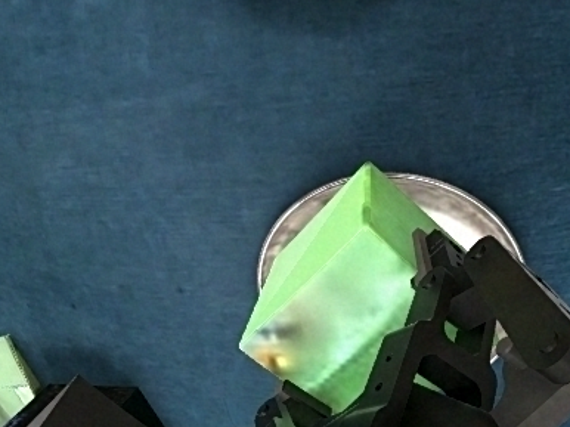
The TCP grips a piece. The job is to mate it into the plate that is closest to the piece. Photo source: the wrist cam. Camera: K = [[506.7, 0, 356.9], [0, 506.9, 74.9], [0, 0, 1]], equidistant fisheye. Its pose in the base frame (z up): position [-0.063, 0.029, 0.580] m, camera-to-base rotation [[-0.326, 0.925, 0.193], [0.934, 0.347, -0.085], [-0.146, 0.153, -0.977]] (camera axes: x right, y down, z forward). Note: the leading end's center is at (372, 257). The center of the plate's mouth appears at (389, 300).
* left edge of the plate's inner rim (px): (261, 273)
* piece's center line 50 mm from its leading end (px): (374, 319)
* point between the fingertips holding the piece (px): (368, 303)
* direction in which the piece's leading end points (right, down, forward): [0.01, -0.15, 0.99]
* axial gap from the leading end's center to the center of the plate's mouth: 7 mm
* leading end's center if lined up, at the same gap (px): (388, 308)
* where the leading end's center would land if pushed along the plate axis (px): (374, 250)
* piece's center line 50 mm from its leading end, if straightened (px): (357, 319)
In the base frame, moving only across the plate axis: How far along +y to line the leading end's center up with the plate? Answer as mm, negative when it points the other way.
+17
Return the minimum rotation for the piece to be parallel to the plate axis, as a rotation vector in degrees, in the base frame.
[7, 3, 0]
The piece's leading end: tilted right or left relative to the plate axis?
left
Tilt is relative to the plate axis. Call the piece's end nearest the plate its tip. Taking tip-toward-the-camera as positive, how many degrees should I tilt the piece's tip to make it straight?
1.6 degrees
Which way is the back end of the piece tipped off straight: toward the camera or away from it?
The back end is tipped toward the camera.
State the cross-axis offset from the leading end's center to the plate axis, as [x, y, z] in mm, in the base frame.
[24.7, 17.1, 0.0]
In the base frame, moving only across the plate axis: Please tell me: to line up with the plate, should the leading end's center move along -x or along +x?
+x
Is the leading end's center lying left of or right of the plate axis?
left
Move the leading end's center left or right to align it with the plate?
right
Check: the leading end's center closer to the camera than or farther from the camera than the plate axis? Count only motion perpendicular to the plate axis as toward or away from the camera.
closer
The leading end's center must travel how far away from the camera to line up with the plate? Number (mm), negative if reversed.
+28
